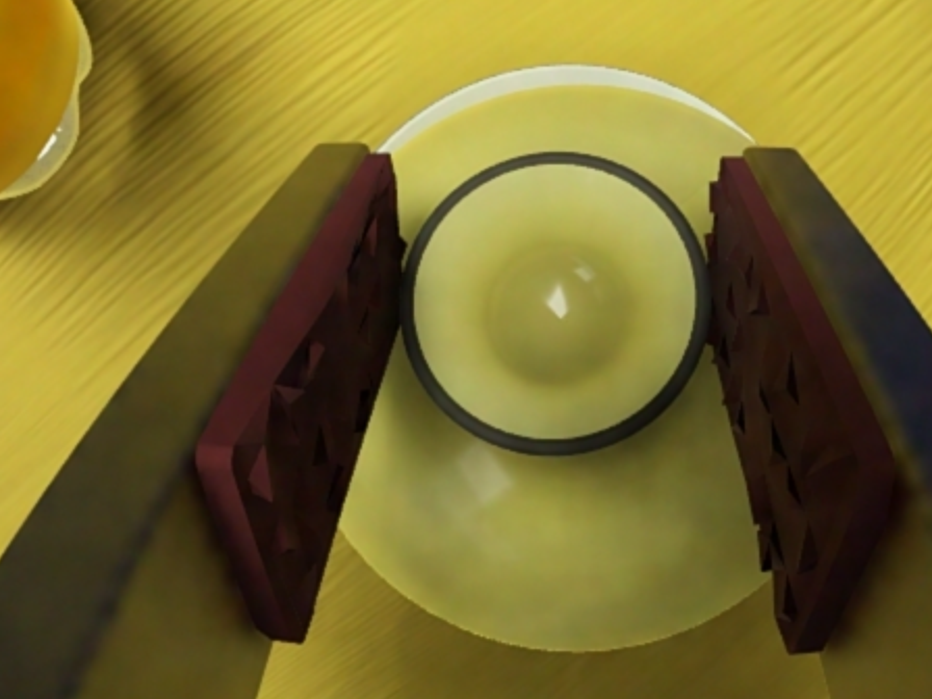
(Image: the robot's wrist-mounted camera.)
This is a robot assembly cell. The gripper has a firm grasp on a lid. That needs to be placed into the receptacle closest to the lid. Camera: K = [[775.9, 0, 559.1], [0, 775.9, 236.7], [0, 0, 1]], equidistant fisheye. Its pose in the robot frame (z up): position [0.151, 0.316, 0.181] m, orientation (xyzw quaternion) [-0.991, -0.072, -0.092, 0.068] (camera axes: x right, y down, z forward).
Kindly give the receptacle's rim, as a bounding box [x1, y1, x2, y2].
[317, 73, 827, 592]

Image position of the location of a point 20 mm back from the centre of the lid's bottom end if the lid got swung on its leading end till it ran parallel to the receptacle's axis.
[614, 358]

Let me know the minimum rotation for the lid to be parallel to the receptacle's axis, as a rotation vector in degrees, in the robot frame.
[9, 17, 0]

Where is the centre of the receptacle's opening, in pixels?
[591, 333]

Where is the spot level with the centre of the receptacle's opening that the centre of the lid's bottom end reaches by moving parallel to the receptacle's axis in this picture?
[539, 349]

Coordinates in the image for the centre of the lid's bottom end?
[573, 353]

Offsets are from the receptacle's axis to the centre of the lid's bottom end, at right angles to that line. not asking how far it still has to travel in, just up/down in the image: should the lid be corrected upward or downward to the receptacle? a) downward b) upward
b

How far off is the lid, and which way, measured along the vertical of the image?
2.5 mm toward the bottom

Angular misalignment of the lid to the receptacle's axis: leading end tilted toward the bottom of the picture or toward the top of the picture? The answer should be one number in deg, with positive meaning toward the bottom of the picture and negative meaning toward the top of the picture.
11

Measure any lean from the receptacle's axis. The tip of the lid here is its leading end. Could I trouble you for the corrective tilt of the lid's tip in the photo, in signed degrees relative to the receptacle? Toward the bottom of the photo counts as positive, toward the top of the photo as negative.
-11°

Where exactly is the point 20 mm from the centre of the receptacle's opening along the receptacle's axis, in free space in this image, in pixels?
[625, 333]

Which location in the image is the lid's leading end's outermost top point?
[575, 88]

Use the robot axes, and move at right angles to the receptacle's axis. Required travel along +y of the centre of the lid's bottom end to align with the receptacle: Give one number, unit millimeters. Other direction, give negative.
3.6
